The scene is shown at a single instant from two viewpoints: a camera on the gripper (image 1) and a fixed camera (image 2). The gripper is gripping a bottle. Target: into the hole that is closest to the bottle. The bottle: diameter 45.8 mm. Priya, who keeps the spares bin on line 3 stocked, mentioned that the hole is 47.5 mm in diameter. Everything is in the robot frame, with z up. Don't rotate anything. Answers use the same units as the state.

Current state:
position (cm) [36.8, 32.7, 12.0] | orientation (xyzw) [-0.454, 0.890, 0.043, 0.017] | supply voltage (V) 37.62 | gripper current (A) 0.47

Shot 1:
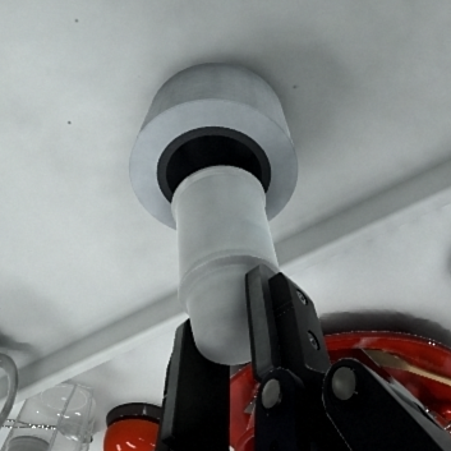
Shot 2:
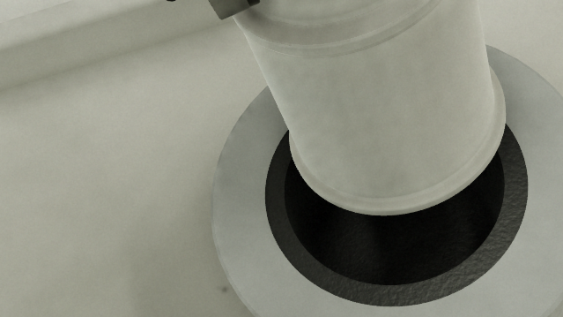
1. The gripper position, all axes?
[36.8, 32.7, 12.0]
